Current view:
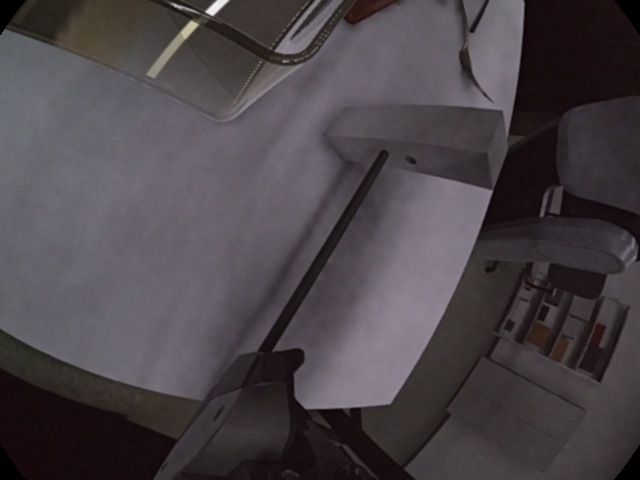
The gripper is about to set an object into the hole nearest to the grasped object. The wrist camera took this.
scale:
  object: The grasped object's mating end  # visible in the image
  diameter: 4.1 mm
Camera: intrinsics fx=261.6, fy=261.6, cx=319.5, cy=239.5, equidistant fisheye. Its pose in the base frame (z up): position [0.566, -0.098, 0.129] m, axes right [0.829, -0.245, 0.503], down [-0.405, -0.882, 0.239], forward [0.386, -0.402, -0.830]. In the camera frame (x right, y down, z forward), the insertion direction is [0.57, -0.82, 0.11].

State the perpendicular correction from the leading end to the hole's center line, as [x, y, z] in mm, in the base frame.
[6.4, -9.9, 2.2]
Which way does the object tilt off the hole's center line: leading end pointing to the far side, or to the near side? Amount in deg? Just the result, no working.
0°
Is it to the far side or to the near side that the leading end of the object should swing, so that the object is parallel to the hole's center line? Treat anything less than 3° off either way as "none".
none
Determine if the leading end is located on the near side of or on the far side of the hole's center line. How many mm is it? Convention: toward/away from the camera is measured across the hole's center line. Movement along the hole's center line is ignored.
5.4 mm to the near side
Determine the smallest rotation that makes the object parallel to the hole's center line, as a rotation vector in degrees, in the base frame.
[1, -1, -3]
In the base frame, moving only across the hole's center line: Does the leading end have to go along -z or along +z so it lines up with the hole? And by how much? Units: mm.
2.2 mm +z
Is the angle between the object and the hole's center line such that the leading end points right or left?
Left
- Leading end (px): [385, 151]
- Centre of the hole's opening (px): [411, 160]
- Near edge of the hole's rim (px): [413, 157]
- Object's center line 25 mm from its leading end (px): [355, 201]
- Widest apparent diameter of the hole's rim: 13 px
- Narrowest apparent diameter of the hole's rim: 6 px
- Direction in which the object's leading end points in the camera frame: [0.52, -0.85, 0.11]
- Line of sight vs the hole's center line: 58°
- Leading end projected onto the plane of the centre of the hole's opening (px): [393, 140]
